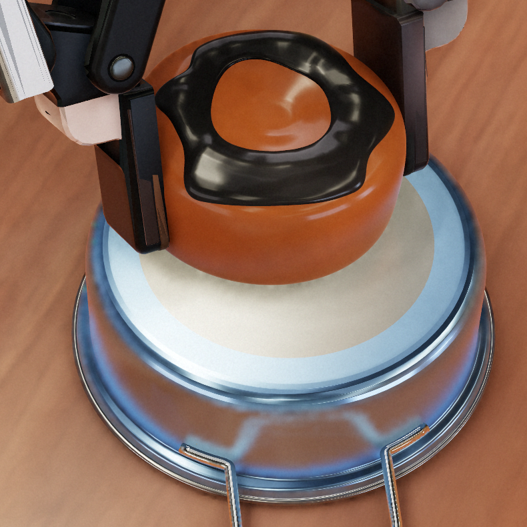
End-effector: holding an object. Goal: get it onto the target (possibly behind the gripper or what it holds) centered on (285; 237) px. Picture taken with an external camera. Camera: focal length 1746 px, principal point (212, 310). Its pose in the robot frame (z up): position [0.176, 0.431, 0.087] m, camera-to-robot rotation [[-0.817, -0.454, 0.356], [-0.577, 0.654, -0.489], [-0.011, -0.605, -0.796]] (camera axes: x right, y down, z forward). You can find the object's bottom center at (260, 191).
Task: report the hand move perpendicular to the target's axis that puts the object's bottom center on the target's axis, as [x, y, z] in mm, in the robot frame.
[-9.2, 3.4, 0.0]
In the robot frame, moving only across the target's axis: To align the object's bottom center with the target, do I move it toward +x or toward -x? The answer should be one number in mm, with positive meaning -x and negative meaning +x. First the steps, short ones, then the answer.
Move to the right ≈ 5.9 mm, along [-0.84, -0.54, 0.00]
Move further from the camera ≈ -7.8 mm, along [0.54, -0.84, 0.00]
x: 5.9 × -0.84 + -7.8 × 0.54 = -9.2 mm
=> 9.2
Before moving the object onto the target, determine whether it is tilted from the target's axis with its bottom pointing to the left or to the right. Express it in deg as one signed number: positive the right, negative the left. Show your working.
Bottom at (260, 191)
20 mm back along its center line: (268, 125)
If it were straight, that would be at (261, 128)
The difference has a component of 7.1 px to the right
At about 4.71 px/mm, that's 7.1 / 4.71 = 1.5 mm
Its back end leans asin(1.5 / 20) = 4° that way, so its bottom points to the left
=> -4
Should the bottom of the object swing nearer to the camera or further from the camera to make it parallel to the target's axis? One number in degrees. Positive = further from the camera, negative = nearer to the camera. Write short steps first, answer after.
If it were straight, the object would be seen about 41° from end-on
It's seen about 45° from end-on
Its back end leans 45 - 41 = 4° further from the camera, so its bottom points nearer to the camera
=> 4
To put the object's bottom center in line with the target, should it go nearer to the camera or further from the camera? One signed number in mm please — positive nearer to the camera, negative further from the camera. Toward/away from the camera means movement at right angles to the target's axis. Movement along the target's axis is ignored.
7.8
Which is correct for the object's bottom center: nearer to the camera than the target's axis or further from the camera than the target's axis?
Further
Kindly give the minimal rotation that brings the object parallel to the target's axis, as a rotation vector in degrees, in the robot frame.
[-5, 2, 0]
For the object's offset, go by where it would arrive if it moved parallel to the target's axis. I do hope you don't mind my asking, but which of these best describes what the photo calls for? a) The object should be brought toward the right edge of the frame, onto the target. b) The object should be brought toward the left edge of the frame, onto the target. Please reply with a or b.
a
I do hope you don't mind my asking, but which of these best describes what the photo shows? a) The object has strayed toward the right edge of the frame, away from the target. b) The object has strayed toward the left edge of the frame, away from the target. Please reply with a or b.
b
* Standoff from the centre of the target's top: 6.5 mm
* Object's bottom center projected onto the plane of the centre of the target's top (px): (259, 210)
